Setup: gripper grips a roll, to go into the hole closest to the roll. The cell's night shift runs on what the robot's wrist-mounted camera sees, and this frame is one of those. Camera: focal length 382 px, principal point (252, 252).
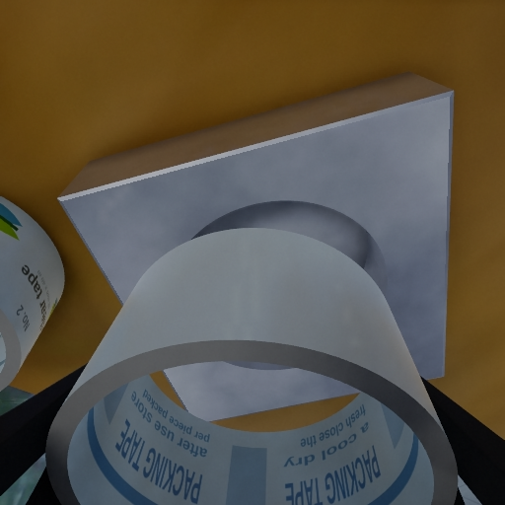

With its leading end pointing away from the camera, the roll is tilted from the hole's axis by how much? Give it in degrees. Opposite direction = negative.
7
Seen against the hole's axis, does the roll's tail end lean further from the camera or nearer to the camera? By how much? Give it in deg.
nearer, 7 deg
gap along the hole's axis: 36.6 mm
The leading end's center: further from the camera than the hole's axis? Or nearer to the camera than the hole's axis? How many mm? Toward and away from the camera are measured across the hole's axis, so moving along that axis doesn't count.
nearer, 11.1 mm
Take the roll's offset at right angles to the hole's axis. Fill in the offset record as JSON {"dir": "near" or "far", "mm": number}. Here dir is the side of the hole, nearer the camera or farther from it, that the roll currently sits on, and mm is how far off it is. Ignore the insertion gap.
{"dir": "near", "mm": 11.1}
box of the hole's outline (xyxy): [169, 200, 387, 369]
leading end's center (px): (256, 351)
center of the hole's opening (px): (278, 298)
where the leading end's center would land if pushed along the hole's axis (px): (251, 280)
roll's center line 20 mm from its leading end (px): (253, 402)
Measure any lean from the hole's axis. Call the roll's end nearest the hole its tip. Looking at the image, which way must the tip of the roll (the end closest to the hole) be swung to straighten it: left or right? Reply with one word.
left
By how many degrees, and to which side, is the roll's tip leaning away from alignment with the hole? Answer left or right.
5 degrees, right
